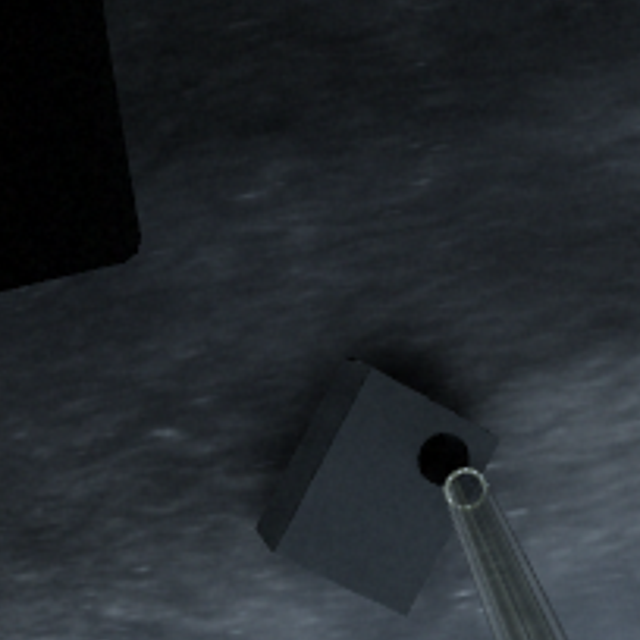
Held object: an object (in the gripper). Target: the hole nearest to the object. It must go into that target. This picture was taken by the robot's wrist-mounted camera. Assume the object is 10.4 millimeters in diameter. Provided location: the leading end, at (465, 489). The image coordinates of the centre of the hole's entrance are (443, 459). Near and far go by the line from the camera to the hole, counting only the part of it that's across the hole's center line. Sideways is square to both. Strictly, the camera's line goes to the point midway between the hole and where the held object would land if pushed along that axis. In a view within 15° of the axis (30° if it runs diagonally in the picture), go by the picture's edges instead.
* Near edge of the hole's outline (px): (421, 447)
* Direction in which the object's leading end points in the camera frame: [-0.03, -0.24, 0.97]
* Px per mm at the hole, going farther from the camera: 4.2
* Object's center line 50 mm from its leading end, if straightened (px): (552, 534)
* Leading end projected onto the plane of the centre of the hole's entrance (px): (462, 487)
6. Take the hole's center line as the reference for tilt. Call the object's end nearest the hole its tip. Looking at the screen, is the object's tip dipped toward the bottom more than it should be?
No
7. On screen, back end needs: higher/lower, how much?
Higher, 9.8°
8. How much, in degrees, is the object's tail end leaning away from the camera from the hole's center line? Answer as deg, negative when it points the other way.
-8.9
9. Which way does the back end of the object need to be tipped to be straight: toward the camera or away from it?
The back end needs to be tipped away from the camera.
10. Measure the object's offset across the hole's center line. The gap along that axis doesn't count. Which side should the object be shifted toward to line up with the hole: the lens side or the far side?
the lens side
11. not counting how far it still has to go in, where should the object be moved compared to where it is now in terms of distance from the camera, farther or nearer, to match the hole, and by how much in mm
nearer, 7 mm
